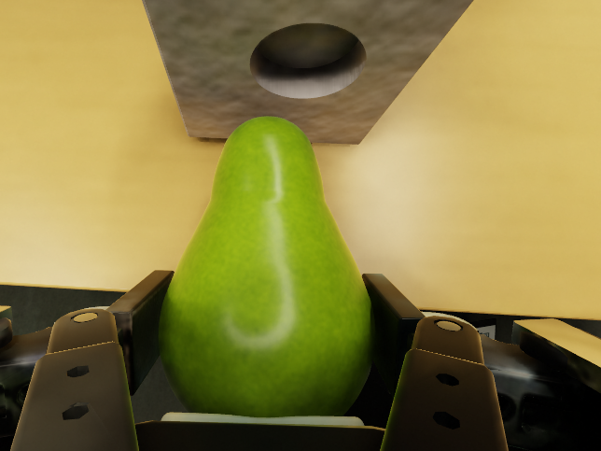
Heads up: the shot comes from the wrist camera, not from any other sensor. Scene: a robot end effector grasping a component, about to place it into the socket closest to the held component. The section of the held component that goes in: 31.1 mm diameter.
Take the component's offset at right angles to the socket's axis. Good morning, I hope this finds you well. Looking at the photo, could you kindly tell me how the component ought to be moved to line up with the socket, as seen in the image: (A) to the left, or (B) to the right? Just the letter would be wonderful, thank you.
B

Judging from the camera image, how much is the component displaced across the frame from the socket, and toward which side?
12.3 mm toward the left

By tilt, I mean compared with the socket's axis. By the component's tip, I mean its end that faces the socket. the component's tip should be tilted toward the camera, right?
no

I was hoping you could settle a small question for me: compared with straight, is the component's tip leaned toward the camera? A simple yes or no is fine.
Yes

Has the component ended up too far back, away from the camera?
Yes
